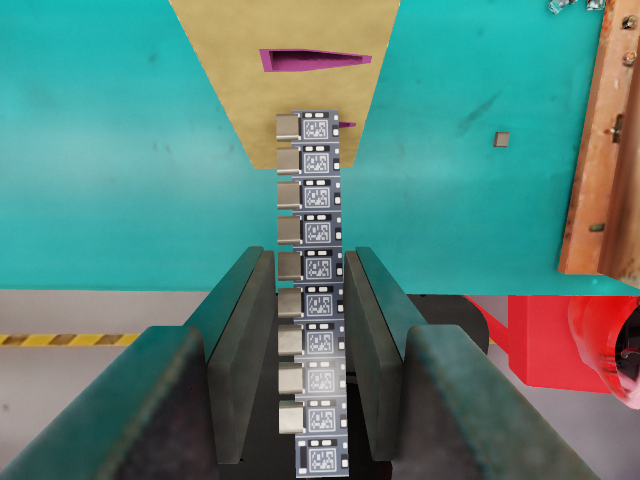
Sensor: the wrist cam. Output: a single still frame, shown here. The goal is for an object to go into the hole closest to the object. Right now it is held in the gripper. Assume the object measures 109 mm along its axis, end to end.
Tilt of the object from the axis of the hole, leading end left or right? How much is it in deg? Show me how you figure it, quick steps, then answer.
Leading end at (307, 110)
50 mm back along its center line: (312, 268)
If it were straight, that would be at (311, 268)
The difference has a component of 1.5 px right
At about 3.37 px/mm, that's 1.5 / 3.37 = 0.4 mm
Its back end leans asin(0.4 / 50) = 0° that way
Answer: 0°
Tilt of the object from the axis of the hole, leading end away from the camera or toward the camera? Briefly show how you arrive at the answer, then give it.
If it were straight, the object would be seen about 57° from end-on
It's seen about 62° from end-on
Its back end leans 62 - 57 = 5° away from the camera, so its leading end points toward the camera
Answer: Toward
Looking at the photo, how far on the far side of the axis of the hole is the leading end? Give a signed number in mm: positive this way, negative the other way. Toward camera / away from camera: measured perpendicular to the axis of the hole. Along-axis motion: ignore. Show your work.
Leading end at (307, 110), hole at (316, 125)
Gap along the axis ≈ 0.6 mm
Pushed straight in, it lands at (307, 109)
Its miss has a component of 16.5 px toward the camera
Scale that way ≈ 1.68 px/mm
Offset = 16.5 / 1.68 = 9.8 mm
Answer: -9.8
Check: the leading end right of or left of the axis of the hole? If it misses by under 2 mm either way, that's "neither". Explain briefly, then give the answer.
Leading end at (307, 110), hole at (316, 125)
Gap along the axis ≈ 0.6 mm
Pushed straight in, it lands at (307, 109)
Its miss has a component of 8.6 px left
Scale that way ≈ 2.99 px/mm
Offset = 8.6 / 2.99 = 2.9 mm
Answer: Left
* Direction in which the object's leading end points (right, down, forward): [-0.04, -1.00, 0.09]
